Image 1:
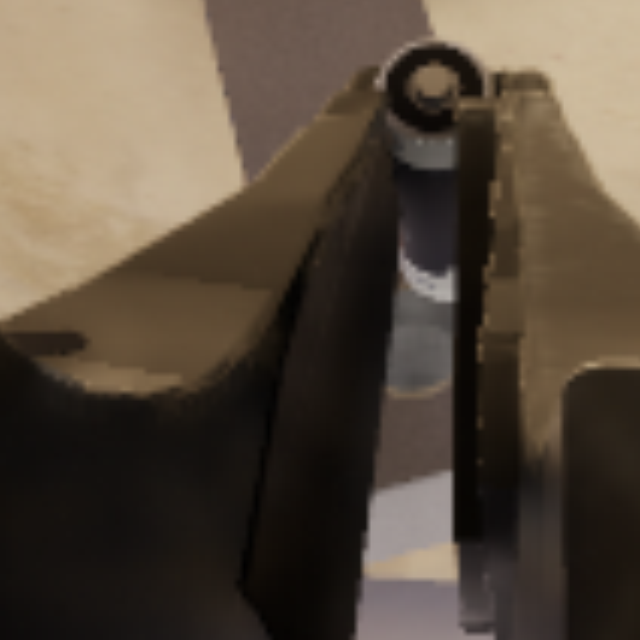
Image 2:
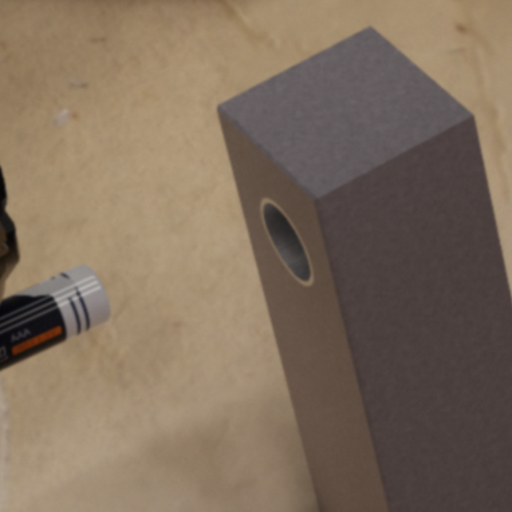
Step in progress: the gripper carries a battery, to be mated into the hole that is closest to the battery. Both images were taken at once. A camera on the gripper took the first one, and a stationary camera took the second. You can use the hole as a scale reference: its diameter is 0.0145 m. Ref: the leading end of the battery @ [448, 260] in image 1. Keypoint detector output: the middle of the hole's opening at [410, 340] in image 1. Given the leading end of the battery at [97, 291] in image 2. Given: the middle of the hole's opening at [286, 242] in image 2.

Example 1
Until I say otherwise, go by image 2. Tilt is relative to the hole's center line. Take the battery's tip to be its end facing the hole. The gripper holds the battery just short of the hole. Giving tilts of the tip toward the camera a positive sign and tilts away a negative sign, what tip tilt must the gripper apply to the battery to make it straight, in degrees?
+4°
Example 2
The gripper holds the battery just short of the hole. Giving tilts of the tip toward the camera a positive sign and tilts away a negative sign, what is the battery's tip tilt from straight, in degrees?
-4°
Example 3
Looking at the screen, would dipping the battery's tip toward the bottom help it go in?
No
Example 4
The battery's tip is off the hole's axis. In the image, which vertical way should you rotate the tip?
Up
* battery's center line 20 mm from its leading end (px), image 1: [442, 189]
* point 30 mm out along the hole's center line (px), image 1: [395, 237]
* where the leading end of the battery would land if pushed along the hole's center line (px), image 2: [265, 202]
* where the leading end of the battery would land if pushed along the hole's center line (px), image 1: [458, 369]
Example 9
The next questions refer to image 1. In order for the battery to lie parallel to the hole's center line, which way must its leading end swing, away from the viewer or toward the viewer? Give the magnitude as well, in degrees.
toward, 5°
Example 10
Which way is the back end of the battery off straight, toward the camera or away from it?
Toward the camera, by 5°.
